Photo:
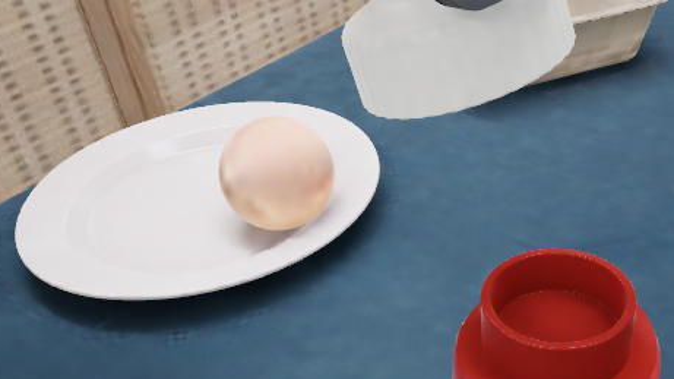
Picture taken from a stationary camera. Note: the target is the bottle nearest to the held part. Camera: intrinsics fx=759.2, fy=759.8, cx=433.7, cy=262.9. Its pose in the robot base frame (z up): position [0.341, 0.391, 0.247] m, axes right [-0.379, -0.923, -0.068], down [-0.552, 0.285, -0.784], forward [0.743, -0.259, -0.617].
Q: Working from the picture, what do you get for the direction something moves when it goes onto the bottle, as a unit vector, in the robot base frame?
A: [0.00, 0.00, -1.00]
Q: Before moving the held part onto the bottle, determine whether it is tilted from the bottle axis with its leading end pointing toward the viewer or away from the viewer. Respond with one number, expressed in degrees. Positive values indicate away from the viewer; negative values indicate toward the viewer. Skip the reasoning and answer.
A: -5
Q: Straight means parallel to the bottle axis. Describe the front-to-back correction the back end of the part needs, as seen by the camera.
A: Leaning toward the camera
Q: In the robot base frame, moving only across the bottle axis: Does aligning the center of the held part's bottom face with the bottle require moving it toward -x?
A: yes
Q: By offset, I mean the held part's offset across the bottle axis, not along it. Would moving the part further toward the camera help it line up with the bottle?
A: Yes
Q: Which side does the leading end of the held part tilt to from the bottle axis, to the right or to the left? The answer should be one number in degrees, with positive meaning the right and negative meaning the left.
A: 14
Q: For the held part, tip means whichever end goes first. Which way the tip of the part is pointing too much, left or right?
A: It points too much to the right.
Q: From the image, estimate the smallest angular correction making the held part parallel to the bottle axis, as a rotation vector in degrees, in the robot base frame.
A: [11, -11, 0]
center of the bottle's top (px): [557, 294]
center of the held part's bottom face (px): [466, 68]
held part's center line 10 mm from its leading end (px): [450, 13]
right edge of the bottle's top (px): [637, 294]
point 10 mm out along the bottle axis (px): [559, 253]
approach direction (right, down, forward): [0.07, 0.78, 0.62]
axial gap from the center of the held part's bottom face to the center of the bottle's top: 41.0 mm
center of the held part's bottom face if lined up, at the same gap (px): [565, 100]
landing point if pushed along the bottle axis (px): [475, 252]
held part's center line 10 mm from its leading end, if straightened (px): [464, 12]
